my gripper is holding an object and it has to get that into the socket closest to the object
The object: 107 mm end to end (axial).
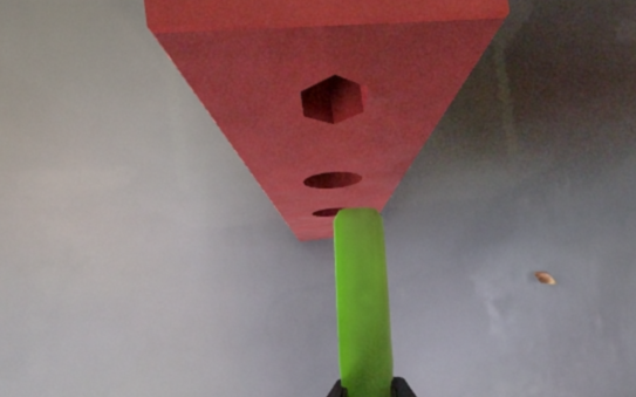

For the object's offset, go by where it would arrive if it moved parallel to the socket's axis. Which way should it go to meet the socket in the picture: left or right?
Left

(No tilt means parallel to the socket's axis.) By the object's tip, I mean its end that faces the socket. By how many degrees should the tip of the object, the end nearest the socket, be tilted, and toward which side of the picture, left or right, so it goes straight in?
5° to the left

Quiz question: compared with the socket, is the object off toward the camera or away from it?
Toward it

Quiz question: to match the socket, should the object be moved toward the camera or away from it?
Away from it

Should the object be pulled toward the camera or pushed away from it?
pushed

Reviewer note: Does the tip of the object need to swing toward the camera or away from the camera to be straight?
The tip needs to swing 5° away from the camera.
